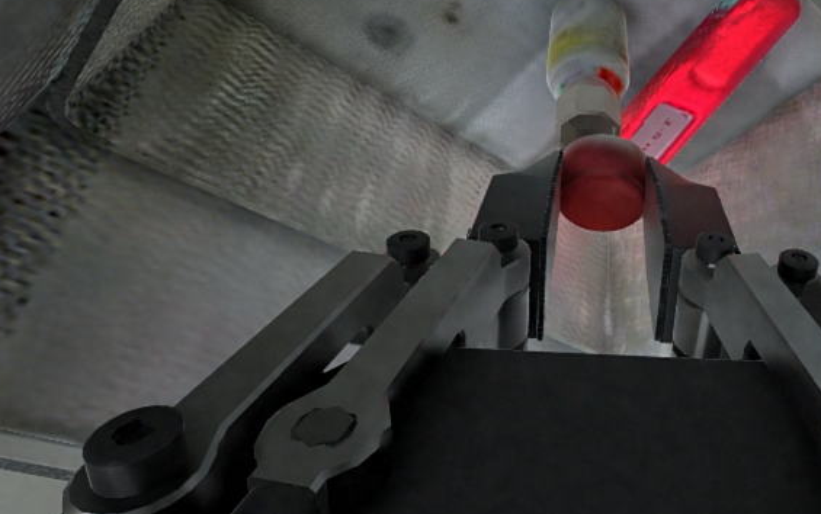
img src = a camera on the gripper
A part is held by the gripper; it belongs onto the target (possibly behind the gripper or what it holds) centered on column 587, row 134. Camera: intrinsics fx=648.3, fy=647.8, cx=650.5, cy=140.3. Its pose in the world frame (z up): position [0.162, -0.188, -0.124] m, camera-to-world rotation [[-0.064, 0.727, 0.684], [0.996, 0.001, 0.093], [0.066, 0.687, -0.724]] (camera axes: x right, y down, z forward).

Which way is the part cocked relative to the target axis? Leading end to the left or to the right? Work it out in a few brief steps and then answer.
Leading end at [604, 165]
10 mm back along its center line: [601, 195]
If it were straight, that would be at [605, 195]
The difference has a component of 3.2 px to the left
At about 4.14 px/mm, that's 3.2 / 4.14 = 0.8 mm
Its back end leans asin(0.8 / 10) = 5° that way, so its leading end points to the right
So: Right
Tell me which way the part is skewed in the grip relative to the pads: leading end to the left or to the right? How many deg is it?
2° right
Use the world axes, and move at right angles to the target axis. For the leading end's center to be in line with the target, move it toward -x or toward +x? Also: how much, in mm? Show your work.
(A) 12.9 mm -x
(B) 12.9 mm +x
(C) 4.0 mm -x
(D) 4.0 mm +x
Move to the right ≈ -4.3 mm, along [-0.01, 1.00, 0.00]
Move away from the viewer ≈ -4.0 mm, along [1.00, 0.01, 0.00]
x: -4.3 × -0.01 + -4.0 × 1.0 = -4.0 mm
So: C
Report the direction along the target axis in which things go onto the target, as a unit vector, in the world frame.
[0.00, 0.00, -1.00]
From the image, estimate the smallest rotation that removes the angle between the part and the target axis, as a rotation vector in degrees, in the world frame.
[-4, 0, 0]
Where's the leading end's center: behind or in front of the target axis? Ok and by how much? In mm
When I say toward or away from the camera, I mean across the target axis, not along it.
4.0 mm behind
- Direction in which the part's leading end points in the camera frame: [0.01, -0.69, 0.73]
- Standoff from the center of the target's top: 7.2 mm
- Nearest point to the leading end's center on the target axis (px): [587, 154]
